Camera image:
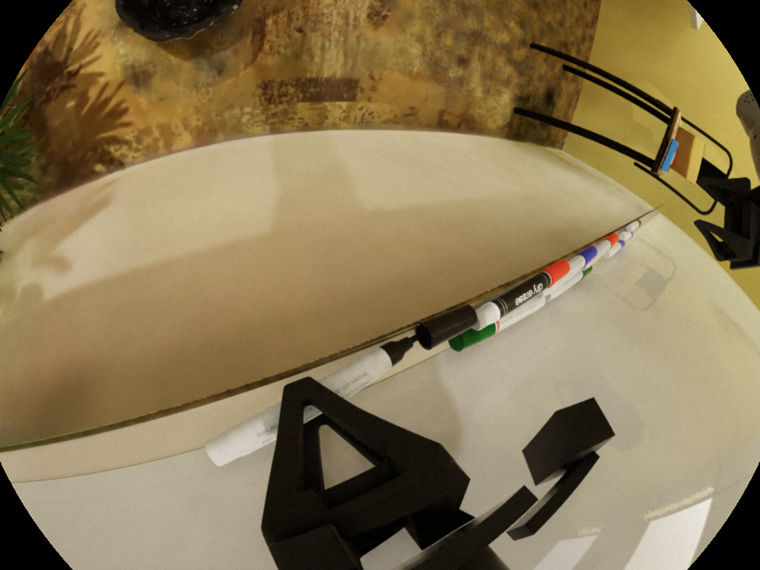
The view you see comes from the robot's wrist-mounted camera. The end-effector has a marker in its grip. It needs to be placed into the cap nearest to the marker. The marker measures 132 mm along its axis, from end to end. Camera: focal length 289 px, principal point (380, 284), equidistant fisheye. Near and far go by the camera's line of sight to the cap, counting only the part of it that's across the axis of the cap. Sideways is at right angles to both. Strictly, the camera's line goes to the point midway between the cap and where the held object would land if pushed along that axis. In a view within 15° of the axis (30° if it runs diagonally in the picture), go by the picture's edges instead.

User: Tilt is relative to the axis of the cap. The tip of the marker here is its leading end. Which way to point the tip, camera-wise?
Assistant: Toward the camera.
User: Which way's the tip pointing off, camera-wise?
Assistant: Away from the camera.
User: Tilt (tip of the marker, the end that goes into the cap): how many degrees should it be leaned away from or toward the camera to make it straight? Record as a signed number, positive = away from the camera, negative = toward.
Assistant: -2°
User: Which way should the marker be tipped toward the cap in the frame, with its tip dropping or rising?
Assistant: dropping
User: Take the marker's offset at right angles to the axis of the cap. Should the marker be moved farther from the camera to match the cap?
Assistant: No
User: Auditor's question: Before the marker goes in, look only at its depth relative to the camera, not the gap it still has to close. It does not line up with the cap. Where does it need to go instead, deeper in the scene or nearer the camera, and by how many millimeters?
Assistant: Nearer the camera, 3.1 mm
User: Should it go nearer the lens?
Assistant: Yes
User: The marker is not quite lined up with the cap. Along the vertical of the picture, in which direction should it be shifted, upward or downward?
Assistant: Downward
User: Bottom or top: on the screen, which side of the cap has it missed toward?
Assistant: top
